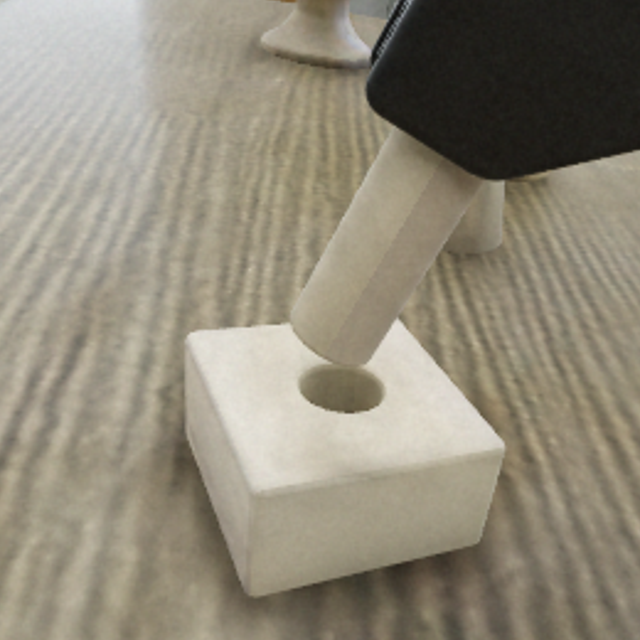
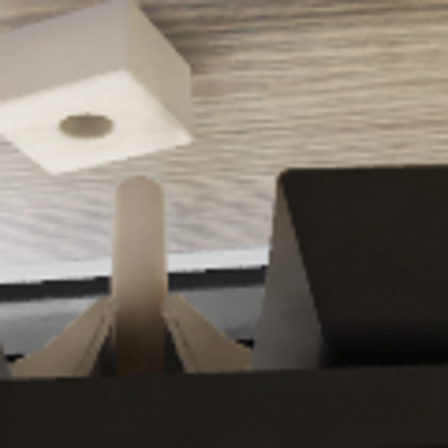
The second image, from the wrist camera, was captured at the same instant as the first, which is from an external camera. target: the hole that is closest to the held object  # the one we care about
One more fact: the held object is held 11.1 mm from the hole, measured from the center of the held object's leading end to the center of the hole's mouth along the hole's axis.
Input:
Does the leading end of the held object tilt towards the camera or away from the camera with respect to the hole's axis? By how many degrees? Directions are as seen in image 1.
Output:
0°
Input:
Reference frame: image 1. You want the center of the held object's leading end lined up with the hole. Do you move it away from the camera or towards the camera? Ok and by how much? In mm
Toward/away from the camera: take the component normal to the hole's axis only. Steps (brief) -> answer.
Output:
Image 1: leading end at [329, 339], hole at [342, 385]
Image 2: leading end at [138, 194], hole at [86, 128]
Let g be the gap along the axis, d the offset away from image 1's camera, and s the offset to the right in image 1
s ≈ -1.9 mm
In image 1 it looks 4.2 mm out along the axis: 0.84 g + 0.55 d + 0.01 s = 4.2
In image 2 it looks 9.3 mm across the axis (right is positive): -1.0 d - 0.07 s = 9.3
Solving: g = 11.0 mm, d = -9.2 mm
=> Away, 9.2 mm
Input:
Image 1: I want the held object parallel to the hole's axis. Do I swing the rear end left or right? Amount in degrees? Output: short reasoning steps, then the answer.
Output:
Leading end at [329, 339]
20 mm back along its center line: [436, 162]
If it were straight, that would be at [352, 131]
The difference has a component of 87.9 px right
At about 11.97 px/mm, that's 87.9 / 11.97 = 7.3 mm
Its rear end leans asin(7.3 / 20) = 21° that way, so its leading end points left
=> Left, 21°
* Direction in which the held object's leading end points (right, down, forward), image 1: [-0.53, 0.71, 0.47]
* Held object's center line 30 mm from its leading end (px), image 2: [138, 361]
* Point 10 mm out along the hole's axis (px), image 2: [84, 184]
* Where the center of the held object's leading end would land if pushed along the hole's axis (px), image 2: [138, 132]
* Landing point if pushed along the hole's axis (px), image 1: [318, 430]
